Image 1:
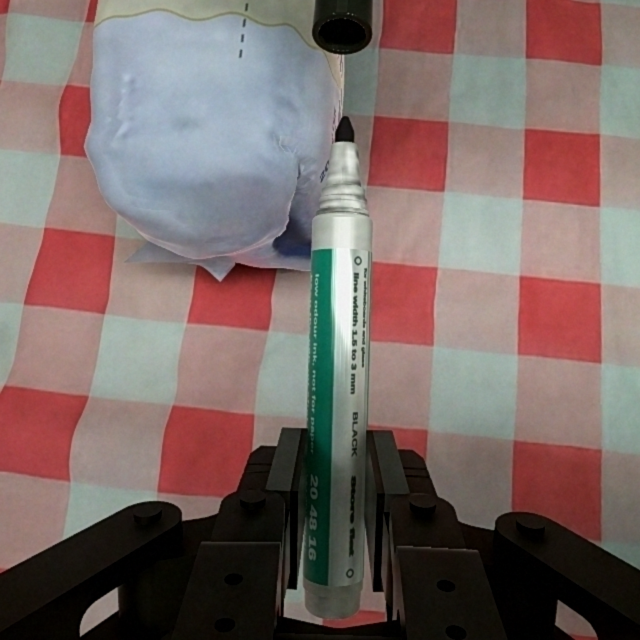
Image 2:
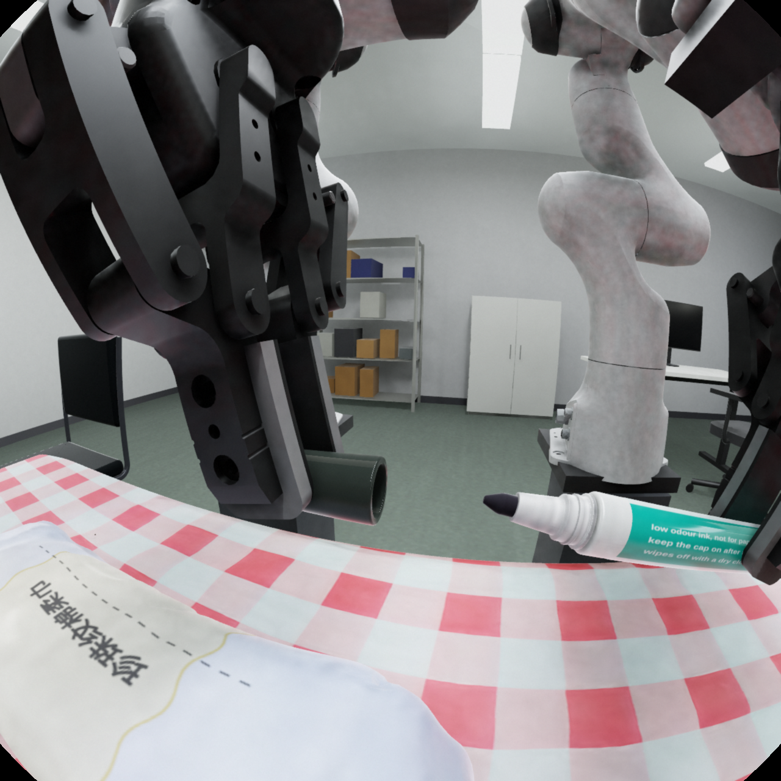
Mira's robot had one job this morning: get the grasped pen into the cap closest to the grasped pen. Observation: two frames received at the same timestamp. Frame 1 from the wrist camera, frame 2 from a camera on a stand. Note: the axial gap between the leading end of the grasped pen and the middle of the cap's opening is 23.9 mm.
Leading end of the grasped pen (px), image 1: [345, 116]
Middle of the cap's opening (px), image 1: [342, 35]
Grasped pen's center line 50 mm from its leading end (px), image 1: [340, 308]
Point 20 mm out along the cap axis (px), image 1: [338, 102]
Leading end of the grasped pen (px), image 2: [483, 499]
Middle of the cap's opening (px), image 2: [379, 491]
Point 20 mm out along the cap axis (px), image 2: [466, 500]
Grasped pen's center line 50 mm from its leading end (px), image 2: [656, 535]
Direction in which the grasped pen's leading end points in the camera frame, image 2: [-0.96, -0.26, 0.14]
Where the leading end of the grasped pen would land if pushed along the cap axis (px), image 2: [381, 488]
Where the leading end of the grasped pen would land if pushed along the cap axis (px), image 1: [349, 36]
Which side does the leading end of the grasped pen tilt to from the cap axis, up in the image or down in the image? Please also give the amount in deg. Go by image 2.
Up, 10°
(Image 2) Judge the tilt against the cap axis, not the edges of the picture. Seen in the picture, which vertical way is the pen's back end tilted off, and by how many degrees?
Down, 10°
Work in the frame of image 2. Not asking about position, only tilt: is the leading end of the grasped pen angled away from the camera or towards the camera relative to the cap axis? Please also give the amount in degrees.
Towards, 7°
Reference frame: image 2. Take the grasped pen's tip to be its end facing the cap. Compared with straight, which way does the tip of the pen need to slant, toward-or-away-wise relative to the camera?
Away from the camera
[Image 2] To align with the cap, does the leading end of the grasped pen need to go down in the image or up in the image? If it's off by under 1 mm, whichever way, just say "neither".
neither
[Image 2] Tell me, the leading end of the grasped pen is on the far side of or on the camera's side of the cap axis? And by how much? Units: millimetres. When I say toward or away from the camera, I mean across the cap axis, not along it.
Far side, 1.9 mm
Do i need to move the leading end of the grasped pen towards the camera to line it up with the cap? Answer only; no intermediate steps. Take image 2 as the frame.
Yes
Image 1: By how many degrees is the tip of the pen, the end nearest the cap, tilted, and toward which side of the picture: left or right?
2° to the left
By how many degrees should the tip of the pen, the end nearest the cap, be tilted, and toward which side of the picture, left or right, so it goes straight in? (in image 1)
2° to the right
